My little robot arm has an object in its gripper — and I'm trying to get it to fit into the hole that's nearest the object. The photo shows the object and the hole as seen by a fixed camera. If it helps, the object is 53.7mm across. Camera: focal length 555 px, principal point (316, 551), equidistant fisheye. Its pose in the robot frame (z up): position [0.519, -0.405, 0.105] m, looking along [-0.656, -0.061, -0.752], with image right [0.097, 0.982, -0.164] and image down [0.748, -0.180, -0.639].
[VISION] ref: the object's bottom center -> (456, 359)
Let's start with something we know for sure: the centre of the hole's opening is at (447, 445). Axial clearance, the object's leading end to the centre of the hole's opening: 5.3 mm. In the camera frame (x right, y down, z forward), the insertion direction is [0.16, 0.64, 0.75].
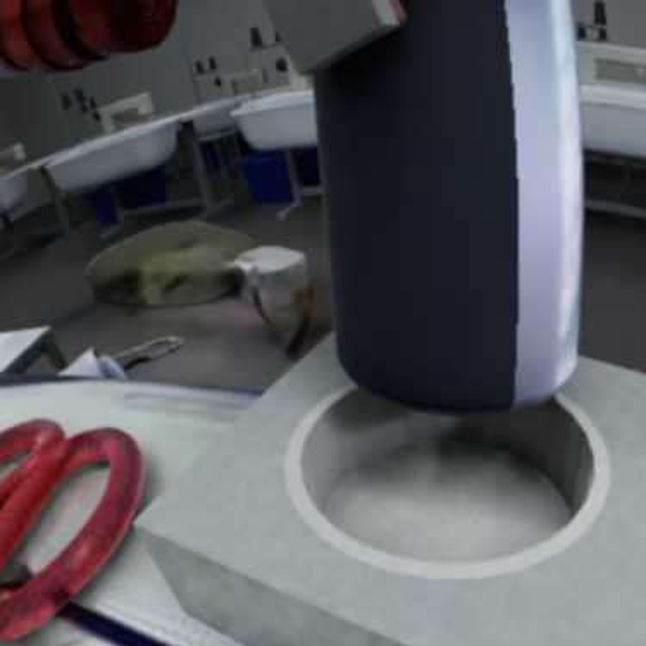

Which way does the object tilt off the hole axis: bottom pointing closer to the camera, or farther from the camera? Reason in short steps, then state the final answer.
If it were straight, the object would be seen about 59° from end-on
It's seen about 64° from end-on
Its top leans 64 - 59 = 5° farther from the camera, so its bottom points closer to the camera
Answer: closer
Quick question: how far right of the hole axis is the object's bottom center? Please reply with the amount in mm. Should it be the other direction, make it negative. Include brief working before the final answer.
Bottom at (456, 359), hole at (447, 445)
Gap along the axis ≈ 5.3 mm
Pushed straight in, it lands at (456, 379)
Its miss has a component of 9.7 px right
Scale that way ≈ 4.61 px/mm
Offset = 9.7 / 4.61 = 2.1 mm
Answer: 2.1
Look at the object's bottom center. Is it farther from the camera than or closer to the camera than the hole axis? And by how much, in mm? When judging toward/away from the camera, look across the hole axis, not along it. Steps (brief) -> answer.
Bottom at (456, 359), hole at (447, 445)
Gap along the axis ≈ 5.3 mm
Pushed straight in, it lands at (456, 379)
Its miss has a component of 66.3 px farther from the camera
Scale that way ≈ 2.7 px/mm
Offset = 66.3 / 2.7 = 24.6 mm
Answer: farther, 24.6 mm
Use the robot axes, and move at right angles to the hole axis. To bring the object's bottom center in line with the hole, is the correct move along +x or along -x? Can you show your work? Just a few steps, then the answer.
Move right ≈ -2.1 mm, along [0.28, 0.96, 0.00]
Move farther from the camera ≈ -24.6 mm, along [-0.96, 0.28, 0.00]
x: -2.1 × 0.28 + -24.6 × -0.96 = 23.0 mm
Answer: +x
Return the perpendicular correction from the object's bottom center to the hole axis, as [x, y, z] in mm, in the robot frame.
[23.1, -8.8, 0.0]
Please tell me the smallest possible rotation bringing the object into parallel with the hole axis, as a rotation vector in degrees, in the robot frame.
[2, 5, 0]
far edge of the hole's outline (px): (447, 367)
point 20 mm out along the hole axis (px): (445, 359)
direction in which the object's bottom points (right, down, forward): [0.13, 0.70, 0.70]
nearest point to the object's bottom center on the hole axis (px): (447, 424)
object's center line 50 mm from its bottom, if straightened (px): (444, 139)
